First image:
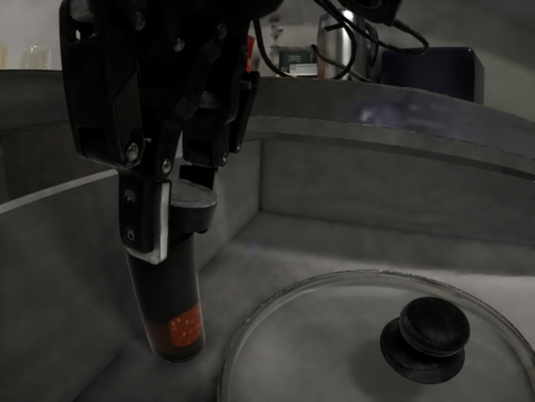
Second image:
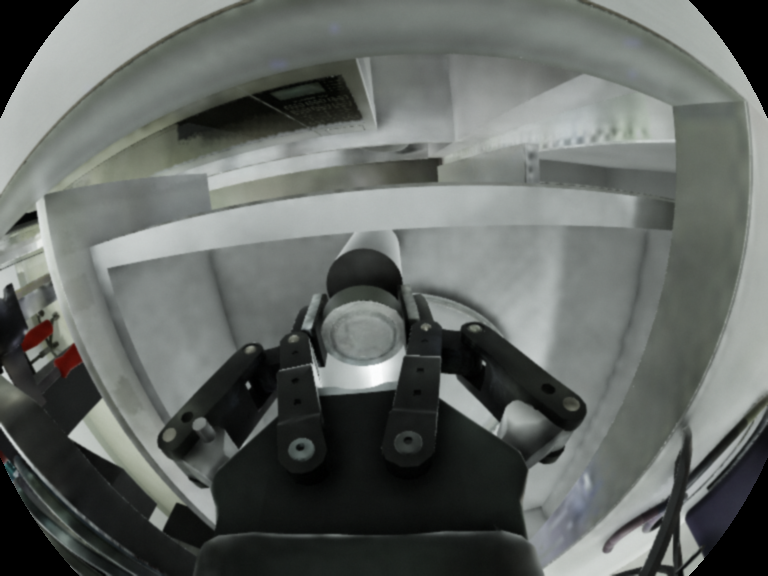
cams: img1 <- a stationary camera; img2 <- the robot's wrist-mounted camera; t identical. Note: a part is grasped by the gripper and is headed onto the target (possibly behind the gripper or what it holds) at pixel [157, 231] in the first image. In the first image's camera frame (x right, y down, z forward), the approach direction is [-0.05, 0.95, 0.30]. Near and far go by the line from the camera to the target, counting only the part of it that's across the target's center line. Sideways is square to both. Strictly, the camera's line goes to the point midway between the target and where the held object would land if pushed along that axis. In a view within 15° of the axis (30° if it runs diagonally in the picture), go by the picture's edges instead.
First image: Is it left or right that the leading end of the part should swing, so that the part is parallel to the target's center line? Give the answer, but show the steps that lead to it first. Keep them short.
Leading end at [174, 213]
10 mm back along its center line: [177, 195]
If it were straight, that would be at [172, 194]
The difference has a component of 4.4 px right
At about 2.0 px/mm, that's 4.4 / 2.0 = 2.2 mm
Its tail end leans asin(2.2 / 10) = 13° that way, so its leading end points left
=> Right
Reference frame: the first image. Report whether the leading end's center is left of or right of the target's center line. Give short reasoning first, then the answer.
Leading end at [174, 213], target at [157, 231]
Gap along the axis ≈ 12.7 mm
Pushed straight on, it lands at [176, 236]
Its miss has a component of 17.6 px right
Scale that way ≈ 1.84 px/mm
Offset = 17.6 / 1.84 = 9.6 mm
=> Right
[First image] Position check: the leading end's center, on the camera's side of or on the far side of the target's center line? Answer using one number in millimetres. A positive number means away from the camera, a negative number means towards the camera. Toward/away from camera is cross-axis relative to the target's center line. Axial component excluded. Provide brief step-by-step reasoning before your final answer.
The first image: leading end at [174, 213], target at [157, 231]
The second image: leading end at [363, 319], target at [364, 286]
Let g be the gap along the axis, d the offset away from the first image's camera, and s the offset to the right in the first image
s ≈ 9.6 mm
In the first image it looks 7.9 mm out along the axis: 0.92 g + 0.4 d - 0.01 s = 7.9
In the second image it looks 16.3 mm out along the axis: 0.37 g - 0.79 d + 0.49 s = 16.3
Solving: g = 12.5 mm, d = -8.8 mm
=> -8.8
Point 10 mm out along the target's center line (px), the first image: [155, 214]
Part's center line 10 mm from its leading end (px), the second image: [363, 333]
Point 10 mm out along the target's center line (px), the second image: [362, 293]
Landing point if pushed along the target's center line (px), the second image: [365, 308]
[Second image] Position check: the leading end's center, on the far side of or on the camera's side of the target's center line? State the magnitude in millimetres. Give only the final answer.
Far side, 12.7 mm
